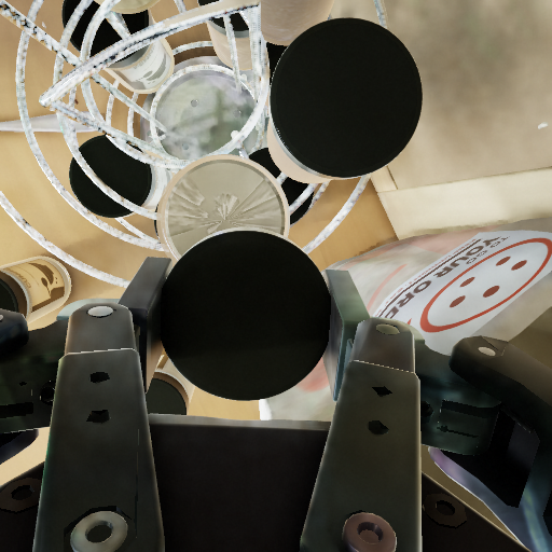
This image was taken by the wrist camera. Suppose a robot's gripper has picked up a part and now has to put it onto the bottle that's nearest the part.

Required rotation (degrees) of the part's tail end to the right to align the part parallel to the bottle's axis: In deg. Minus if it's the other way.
-1
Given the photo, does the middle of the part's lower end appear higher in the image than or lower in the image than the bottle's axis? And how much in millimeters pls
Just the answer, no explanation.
lower, 23 mm
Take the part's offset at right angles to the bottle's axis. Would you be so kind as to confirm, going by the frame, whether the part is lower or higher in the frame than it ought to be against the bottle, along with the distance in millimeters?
Lower, 23 mm
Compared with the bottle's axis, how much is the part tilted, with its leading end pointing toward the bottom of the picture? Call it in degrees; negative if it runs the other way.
-1
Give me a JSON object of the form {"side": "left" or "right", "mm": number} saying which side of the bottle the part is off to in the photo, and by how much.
{"side": "right", "mm": 7}
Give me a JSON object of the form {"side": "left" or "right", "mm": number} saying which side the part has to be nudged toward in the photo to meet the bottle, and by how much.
{"side": "left", "mm": 7}
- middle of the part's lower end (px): [246, 307]
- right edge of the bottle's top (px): [282, 220]
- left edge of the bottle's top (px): [167, 220]
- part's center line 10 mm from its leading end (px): [245, 316]
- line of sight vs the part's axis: 13 deg
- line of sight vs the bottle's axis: 4 deg
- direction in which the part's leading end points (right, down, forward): [-0.05, -0.16, 0.99]
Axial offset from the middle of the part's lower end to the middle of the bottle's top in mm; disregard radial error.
Can't tell exactly from nearly end-on: roughly 14 to 31 mm. A look from the side would help.
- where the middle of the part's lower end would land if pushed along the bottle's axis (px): [248, 290]
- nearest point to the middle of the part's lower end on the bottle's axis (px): [218, 225]
